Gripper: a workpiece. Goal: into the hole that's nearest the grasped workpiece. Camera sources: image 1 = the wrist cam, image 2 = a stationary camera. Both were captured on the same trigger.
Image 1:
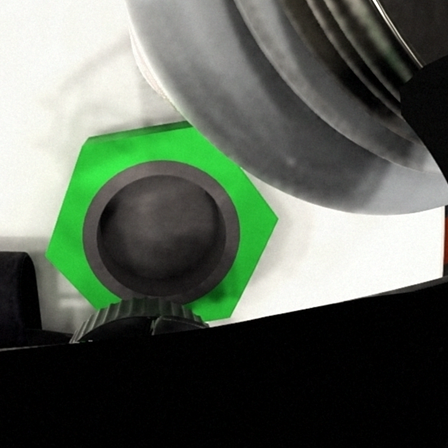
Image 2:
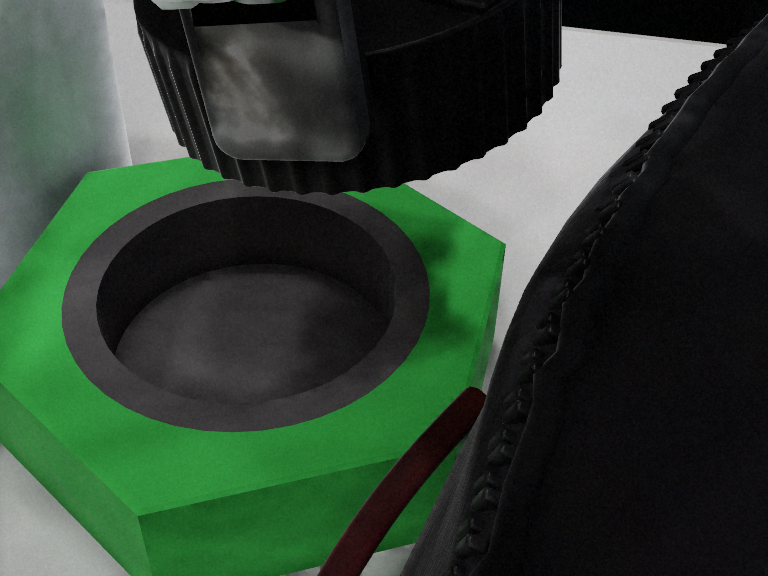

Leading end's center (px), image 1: (144, 370)
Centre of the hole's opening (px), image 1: (161, 238)
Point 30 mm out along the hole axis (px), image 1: (164, 260)
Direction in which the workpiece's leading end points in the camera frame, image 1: [0.06, -0.12, 0.99]
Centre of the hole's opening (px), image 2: (248, 289)
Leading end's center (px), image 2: (363, 80)
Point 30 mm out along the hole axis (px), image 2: (238, 188)
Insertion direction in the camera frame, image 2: [-0.02, 0.73, 0.69]
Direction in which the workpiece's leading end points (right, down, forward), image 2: [0.13, 0.75, 0.65]
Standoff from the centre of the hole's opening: 71.6 mm
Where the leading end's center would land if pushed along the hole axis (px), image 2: (362, 359)
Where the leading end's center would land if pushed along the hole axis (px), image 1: (143, 294)

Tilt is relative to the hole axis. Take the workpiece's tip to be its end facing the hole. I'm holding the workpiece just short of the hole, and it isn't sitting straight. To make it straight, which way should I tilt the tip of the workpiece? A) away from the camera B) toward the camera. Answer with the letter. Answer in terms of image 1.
B

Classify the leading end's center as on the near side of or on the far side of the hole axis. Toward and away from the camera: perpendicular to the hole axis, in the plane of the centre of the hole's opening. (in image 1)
Far side

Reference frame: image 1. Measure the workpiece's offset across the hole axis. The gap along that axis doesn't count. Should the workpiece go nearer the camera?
Yes

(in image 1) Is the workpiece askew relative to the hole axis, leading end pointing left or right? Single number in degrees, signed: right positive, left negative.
0

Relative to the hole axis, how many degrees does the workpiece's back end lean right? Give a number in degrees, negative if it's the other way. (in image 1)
0

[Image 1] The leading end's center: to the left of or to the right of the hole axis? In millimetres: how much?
Left, 11.7 mm

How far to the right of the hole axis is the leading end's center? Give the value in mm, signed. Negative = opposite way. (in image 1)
-11.7

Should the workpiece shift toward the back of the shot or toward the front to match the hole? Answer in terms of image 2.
Toward the back

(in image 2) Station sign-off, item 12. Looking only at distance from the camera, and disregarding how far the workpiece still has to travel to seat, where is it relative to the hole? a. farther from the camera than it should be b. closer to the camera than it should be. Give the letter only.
b
